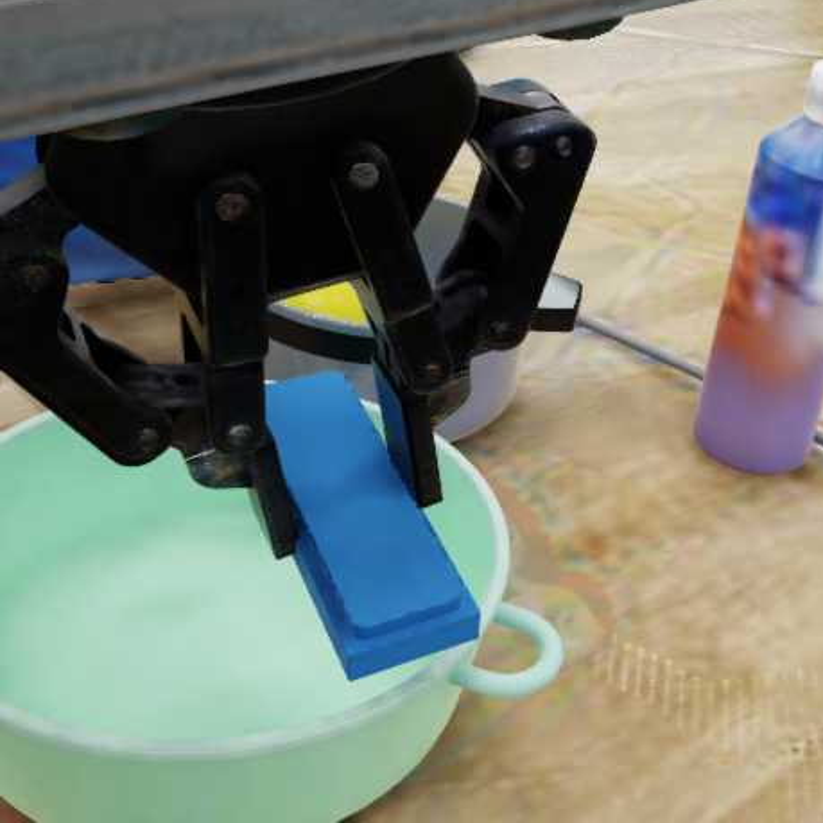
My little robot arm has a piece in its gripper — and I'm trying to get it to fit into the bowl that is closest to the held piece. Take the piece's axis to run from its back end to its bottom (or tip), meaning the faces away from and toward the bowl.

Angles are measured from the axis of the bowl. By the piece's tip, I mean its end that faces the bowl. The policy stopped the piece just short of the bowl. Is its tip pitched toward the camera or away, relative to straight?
Its tip is pitched away from the camera.
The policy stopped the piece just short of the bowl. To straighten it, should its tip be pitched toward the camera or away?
Its tip should be pitched toward the camera.
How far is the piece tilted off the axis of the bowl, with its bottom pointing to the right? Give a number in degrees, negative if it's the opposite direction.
+4.2
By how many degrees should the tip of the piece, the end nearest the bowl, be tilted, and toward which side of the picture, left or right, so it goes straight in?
4.2° to the left
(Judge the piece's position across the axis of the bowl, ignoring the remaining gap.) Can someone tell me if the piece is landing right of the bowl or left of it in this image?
It's landing right of it.
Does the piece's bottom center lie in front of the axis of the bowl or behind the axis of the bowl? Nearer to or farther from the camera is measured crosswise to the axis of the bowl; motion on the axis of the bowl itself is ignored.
In front
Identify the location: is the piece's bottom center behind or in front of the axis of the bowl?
In front
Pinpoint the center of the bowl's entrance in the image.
(224, 529)
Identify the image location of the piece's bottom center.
(347, 524)
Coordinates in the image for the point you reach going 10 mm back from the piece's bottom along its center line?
(346, 496)
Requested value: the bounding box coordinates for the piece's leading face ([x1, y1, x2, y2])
[232, 399, 479, 683]
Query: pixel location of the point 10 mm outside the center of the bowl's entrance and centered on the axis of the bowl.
(224, 500)
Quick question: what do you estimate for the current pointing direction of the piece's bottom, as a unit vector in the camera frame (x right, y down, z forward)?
[-0.15, 0.77, 0.62]
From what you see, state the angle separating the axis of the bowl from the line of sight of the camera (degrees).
50.8°
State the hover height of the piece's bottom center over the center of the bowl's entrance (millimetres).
20.2 mm
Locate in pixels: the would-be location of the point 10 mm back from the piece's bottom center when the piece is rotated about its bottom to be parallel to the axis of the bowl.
(349, 493)
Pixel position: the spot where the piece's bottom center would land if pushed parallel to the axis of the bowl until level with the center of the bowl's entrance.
(343, 583)
